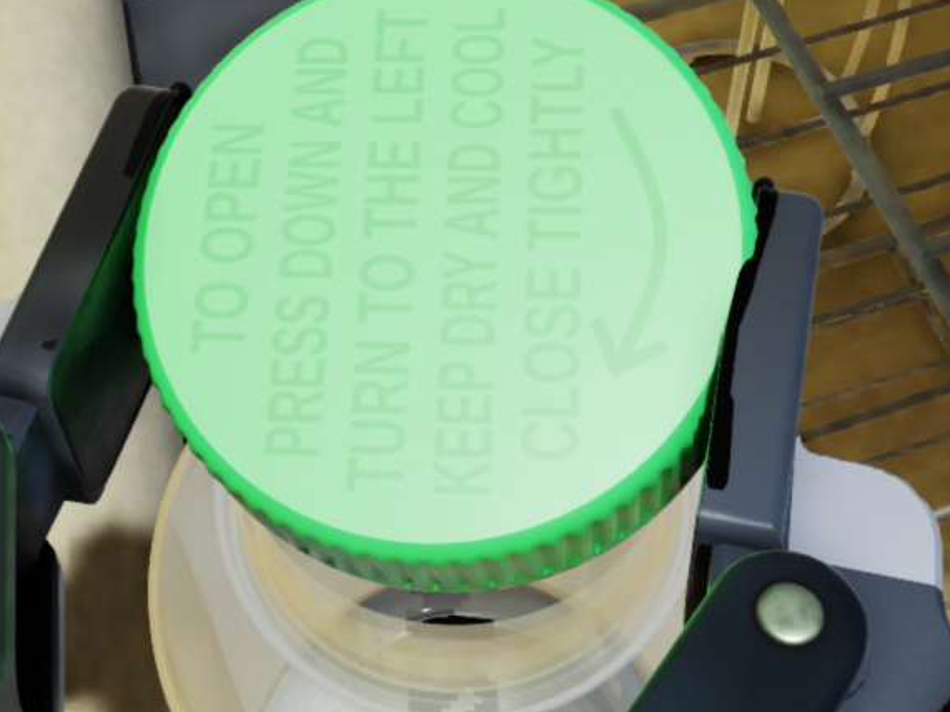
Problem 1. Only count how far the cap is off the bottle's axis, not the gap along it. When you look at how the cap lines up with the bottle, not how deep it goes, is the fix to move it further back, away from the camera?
No

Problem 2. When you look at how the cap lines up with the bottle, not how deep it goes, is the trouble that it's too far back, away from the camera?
Yes

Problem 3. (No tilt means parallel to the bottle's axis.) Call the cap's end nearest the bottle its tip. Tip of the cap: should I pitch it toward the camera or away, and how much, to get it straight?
Toward, 16°

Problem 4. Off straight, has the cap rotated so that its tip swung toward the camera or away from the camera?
Away from the camera

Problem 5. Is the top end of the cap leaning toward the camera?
Yes

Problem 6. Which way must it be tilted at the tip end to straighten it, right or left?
left
